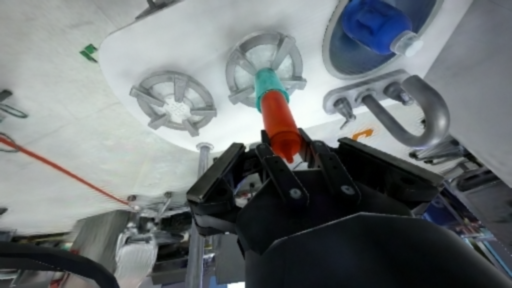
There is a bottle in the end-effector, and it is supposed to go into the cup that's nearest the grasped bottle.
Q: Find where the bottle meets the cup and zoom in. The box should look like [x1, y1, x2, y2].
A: [170, 60, 330, 220]
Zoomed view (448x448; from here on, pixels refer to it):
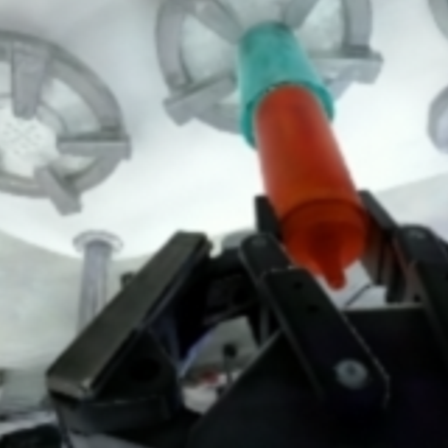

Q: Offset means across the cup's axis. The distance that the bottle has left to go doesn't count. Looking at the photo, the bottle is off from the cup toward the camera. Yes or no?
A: Yes

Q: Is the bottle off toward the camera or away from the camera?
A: toward the camera

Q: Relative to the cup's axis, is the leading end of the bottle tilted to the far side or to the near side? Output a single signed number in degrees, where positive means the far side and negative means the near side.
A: 12

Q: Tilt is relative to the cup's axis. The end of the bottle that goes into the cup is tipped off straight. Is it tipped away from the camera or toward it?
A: away

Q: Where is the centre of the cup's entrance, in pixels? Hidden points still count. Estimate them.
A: (287, 122)

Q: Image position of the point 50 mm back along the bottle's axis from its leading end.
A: (304, 173)

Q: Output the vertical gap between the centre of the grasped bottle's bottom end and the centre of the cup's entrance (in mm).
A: 4 mm

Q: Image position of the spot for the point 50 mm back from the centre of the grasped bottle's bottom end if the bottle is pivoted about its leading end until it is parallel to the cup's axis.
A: (309, 191)

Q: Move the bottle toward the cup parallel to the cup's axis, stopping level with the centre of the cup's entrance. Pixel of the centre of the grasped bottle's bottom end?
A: (286, 113)
